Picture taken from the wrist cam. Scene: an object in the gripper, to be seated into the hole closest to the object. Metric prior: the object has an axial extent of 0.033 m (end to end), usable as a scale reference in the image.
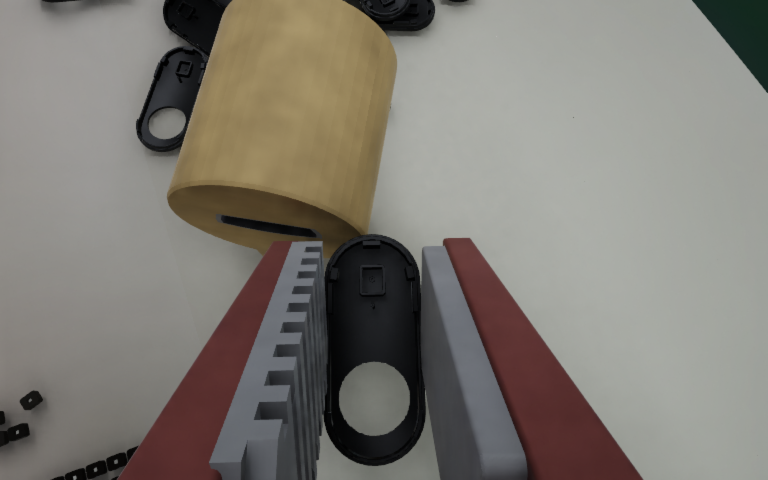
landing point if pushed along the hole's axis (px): (371, 232)
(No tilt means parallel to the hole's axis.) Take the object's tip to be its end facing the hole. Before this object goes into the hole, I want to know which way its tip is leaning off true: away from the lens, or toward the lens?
Toward the lens
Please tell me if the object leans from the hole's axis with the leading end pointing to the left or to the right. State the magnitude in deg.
11 deg left
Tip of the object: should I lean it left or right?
Right.
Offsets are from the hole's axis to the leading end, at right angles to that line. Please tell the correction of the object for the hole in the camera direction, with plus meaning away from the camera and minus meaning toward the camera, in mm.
+8 mm
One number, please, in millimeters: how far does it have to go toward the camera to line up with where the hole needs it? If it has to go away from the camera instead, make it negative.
-8 mm
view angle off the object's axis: 74 deg
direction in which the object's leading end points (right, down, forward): [-0.02, -0.97, 0.26]
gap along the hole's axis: 0 mm
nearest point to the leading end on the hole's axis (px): (268, 228)
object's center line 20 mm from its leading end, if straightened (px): (348, 367)
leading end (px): (371, 234)
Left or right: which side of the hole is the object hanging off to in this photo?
right
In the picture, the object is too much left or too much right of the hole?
Too much right
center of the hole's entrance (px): (268, 227)
